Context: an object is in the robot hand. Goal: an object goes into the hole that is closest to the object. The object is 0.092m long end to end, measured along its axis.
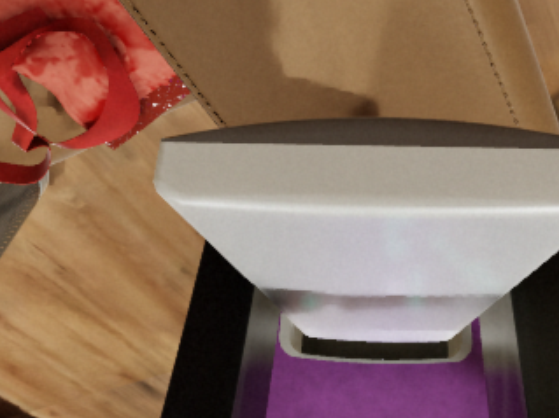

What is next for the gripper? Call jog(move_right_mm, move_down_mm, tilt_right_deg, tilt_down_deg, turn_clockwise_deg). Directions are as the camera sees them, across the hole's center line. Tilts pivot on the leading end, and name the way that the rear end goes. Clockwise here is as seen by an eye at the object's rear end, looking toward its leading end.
jog(-0.5, 0.4, 0, -3, 0)
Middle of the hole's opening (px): (375, 329)
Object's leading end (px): (377, 323)
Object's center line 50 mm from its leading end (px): (379, 277)
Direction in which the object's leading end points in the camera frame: [0.03, 0.39, 0.92]
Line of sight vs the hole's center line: 9°
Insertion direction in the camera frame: [0.02, 0.44, 0.90]
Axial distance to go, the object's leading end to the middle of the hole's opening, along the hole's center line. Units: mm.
Hard to tell from nearly end-on: probably 0 to 13 mm. A look from the side would help.
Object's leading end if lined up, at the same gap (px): (375, 325)
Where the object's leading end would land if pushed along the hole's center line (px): (377, 327)
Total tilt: 3°
